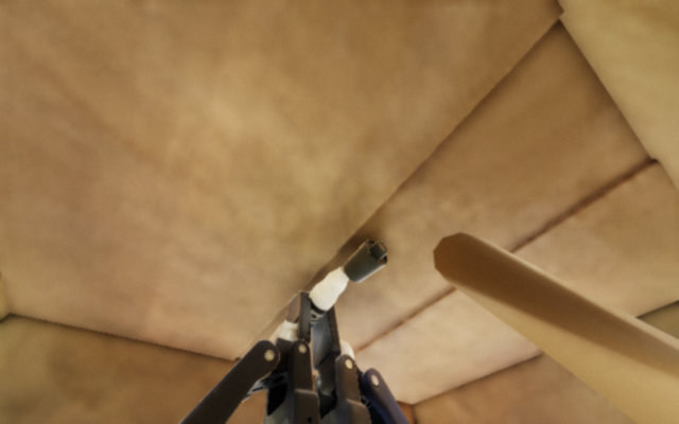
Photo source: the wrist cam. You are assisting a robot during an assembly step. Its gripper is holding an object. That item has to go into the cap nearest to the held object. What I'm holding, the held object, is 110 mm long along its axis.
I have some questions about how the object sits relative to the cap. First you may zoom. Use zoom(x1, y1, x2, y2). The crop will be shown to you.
zoom(280, 220, 390, 330)
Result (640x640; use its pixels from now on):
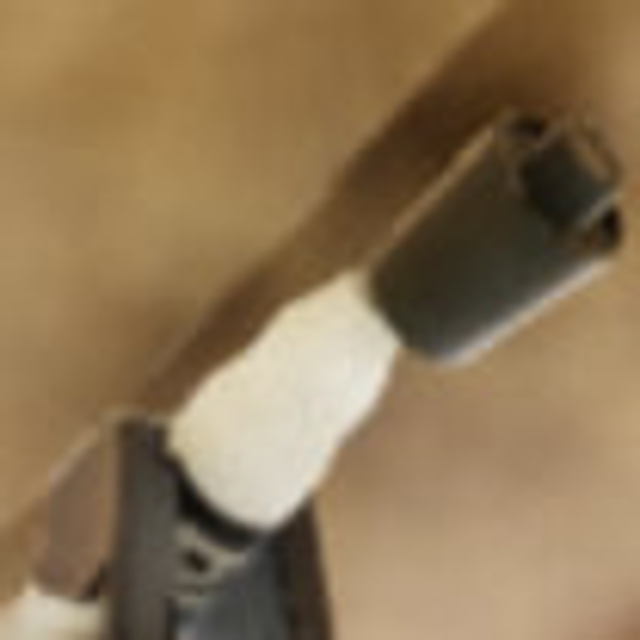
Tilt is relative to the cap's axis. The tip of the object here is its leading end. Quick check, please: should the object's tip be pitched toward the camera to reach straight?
Yes
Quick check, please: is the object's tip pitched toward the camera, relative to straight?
No
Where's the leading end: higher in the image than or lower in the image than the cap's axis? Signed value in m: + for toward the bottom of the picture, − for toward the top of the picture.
-0.0034
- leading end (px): (380, 297)
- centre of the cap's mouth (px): (421, 302)
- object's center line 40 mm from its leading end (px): (183, 520)
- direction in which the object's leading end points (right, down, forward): [0.59, -0.75, -0.29]
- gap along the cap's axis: 0.0027 m
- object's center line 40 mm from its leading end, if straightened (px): (181, 470)
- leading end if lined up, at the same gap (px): (405, 315)
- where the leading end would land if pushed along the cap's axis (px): (395, 283)
